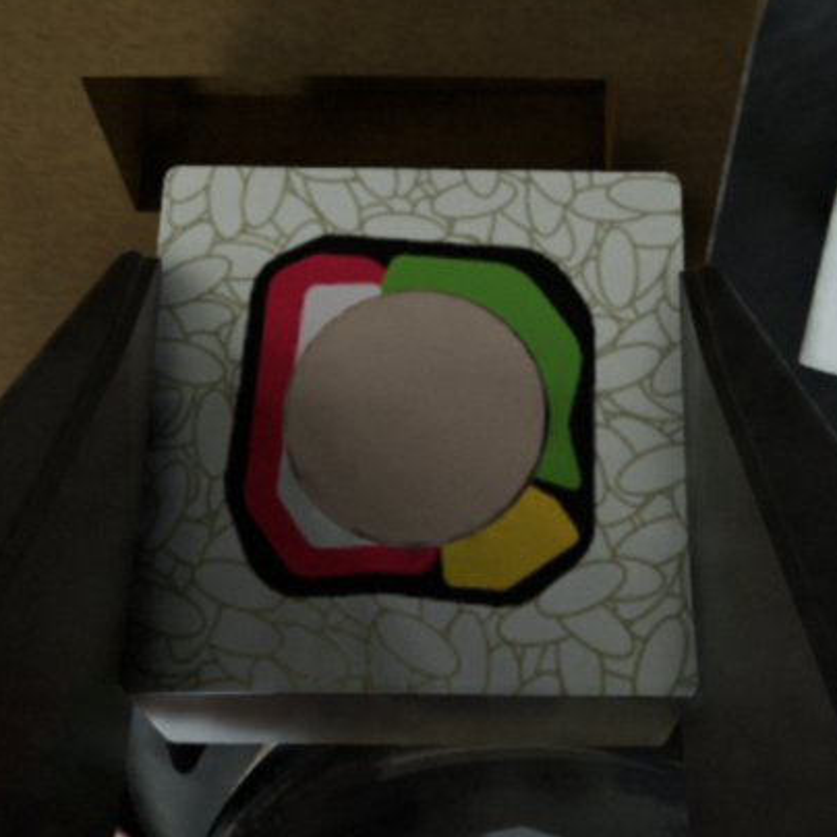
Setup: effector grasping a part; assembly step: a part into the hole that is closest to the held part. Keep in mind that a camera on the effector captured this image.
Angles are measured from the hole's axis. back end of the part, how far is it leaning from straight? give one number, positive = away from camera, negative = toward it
+2°
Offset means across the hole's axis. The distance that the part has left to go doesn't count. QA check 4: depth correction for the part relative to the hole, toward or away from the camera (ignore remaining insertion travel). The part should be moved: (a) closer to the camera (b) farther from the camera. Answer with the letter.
a
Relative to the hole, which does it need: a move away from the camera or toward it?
toward
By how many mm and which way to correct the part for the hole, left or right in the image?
5.3 mm left
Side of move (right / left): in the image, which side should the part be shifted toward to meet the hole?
Left
